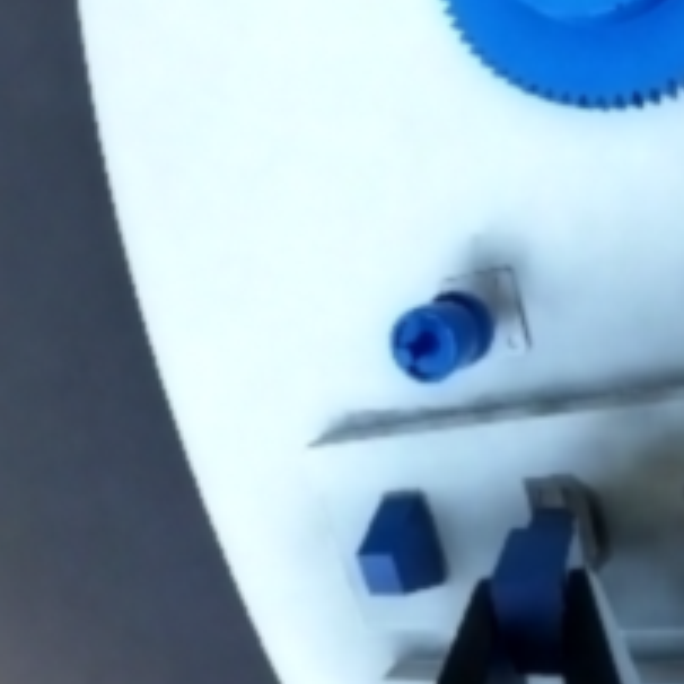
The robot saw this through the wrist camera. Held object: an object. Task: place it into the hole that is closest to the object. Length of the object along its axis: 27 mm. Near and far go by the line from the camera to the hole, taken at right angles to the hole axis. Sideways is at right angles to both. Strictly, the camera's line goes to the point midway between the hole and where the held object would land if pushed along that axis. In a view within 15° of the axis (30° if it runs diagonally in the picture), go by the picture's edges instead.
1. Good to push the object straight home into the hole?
Not yet. Swing the object's tail end 10° left, pivoting on its leading end. Then push it straight in.
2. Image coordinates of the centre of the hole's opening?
(569, 527)
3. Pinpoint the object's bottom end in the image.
(560, 542)
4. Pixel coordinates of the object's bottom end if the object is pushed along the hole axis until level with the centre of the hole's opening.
(570, 526)
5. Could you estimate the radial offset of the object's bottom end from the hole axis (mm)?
0.3 mm
